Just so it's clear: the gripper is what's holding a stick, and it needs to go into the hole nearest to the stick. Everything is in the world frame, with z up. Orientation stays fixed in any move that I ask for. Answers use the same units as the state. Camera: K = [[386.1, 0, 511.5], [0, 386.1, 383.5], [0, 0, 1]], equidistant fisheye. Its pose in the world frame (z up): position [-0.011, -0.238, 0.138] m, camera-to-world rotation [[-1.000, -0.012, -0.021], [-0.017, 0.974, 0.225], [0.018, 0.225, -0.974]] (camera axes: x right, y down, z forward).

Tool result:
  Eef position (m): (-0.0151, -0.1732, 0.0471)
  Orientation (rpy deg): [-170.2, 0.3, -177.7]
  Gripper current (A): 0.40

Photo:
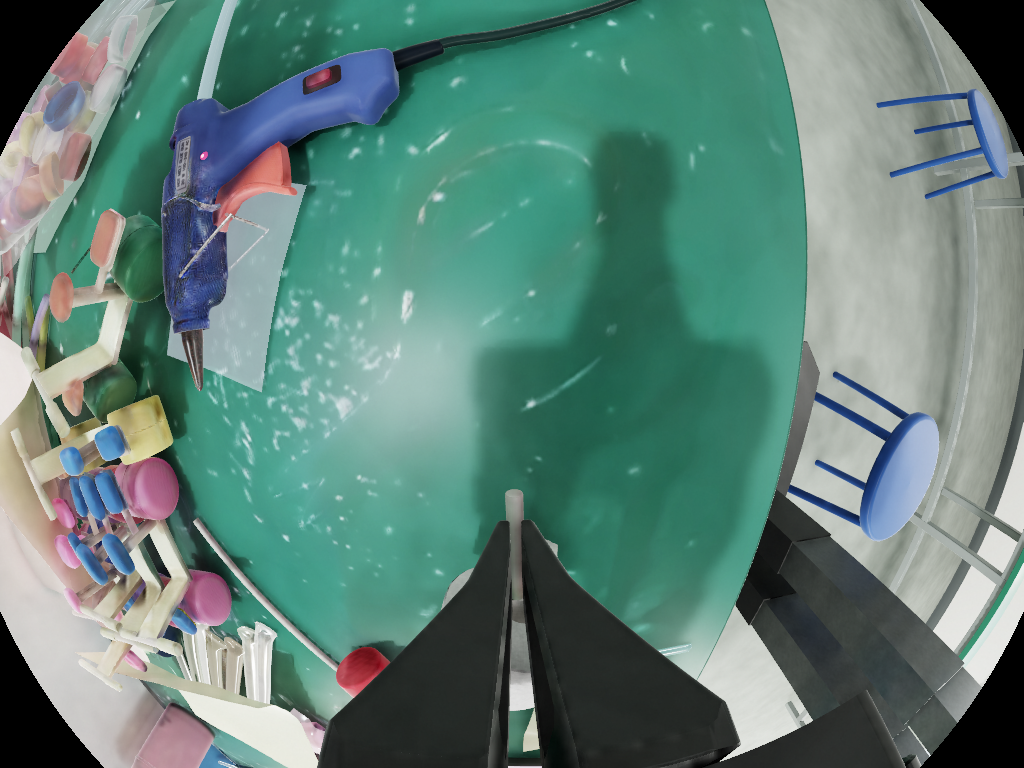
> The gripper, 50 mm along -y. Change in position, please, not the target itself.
(0.0000, -0.0500, 0.0000)
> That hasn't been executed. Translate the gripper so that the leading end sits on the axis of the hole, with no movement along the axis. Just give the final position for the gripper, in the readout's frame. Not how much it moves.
(-0.0186, -0.1723, 0.0453)
